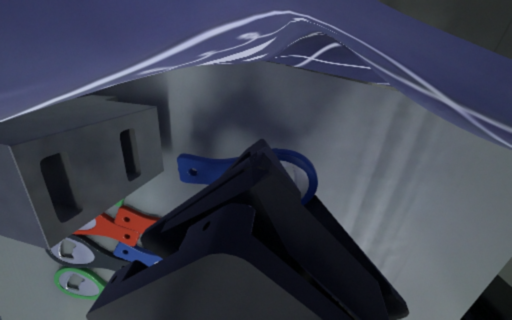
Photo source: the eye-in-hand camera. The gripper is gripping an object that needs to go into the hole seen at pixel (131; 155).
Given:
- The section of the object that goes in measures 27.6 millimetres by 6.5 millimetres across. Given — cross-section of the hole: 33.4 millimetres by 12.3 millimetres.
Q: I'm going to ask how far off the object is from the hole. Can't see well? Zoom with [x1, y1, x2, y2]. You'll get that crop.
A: [70, 70, 210, 210]
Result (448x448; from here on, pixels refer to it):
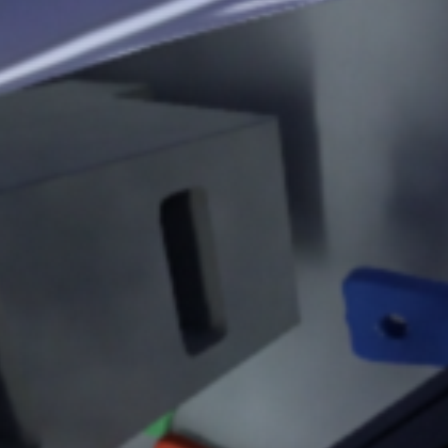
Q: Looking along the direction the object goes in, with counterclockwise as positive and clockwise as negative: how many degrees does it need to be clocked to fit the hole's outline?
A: -11°
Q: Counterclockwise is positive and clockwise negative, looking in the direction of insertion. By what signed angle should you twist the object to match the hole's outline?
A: -11°
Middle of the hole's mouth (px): (195, 273)
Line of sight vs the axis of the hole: 50°
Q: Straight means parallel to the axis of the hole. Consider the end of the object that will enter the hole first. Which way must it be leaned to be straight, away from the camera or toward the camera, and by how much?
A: Away from the camera, 7°
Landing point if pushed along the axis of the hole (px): (262, 297)
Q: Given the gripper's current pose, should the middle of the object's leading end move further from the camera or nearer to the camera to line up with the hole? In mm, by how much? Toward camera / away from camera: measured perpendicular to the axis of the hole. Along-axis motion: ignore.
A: Nearer, 22 mm
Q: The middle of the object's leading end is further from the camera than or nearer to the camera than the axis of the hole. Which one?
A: Further
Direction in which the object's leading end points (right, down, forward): [-0.99, -0.14, 0.09]
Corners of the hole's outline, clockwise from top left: (155, 199), (205, 182), (229, 335), (186, 362)
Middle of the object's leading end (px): (348, 312)
